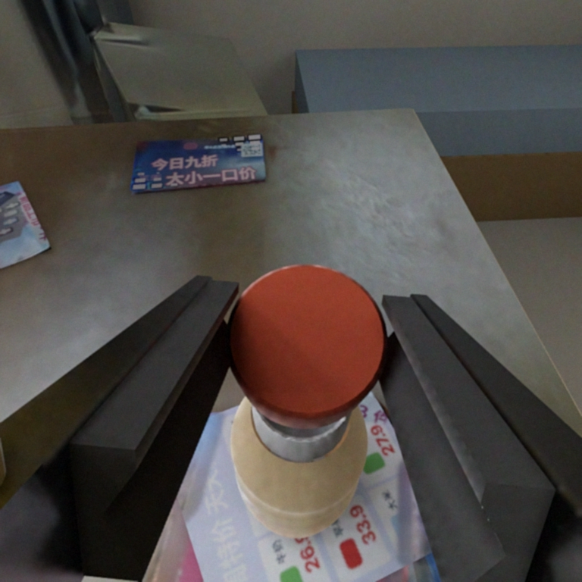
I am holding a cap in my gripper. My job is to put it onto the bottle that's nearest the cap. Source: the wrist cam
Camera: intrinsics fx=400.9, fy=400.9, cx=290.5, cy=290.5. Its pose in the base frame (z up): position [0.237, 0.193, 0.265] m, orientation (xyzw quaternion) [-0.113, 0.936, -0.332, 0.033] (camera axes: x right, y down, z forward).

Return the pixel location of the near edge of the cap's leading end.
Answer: (298, 428)

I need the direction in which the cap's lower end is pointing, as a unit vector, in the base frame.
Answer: [0.04, -0.24, -0.97]

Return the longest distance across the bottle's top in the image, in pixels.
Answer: 104

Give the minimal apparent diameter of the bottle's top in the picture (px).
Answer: 97

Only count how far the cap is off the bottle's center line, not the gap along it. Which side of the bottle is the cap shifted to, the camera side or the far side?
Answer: The camera side, 2.1 mm.

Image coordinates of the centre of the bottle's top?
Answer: (302, 391)

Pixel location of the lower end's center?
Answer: (304, 356)

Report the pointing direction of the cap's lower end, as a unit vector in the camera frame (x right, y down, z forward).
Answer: [0.00, 0.42, 0.91]

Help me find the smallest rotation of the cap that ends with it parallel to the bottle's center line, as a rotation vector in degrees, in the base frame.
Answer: [14, 2, 0]

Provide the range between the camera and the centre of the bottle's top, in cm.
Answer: 14.3 cm

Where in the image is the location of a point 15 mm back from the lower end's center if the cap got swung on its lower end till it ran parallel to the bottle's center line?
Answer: (306, 326)

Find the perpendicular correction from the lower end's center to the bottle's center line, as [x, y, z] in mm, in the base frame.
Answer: [0.1, -2.1, 0.0]

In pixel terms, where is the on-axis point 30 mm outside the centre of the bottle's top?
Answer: (306, 345)

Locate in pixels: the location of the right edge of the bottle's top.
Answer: (355, 395)

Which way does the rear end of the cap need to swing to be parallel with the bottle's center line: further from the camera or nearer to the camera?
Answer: further

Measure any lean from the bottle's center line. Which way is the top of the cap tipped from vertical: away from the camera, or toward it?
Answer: toward

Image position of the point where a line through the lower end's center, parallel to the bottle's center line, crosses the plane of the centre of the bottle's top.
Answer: (301, 396)
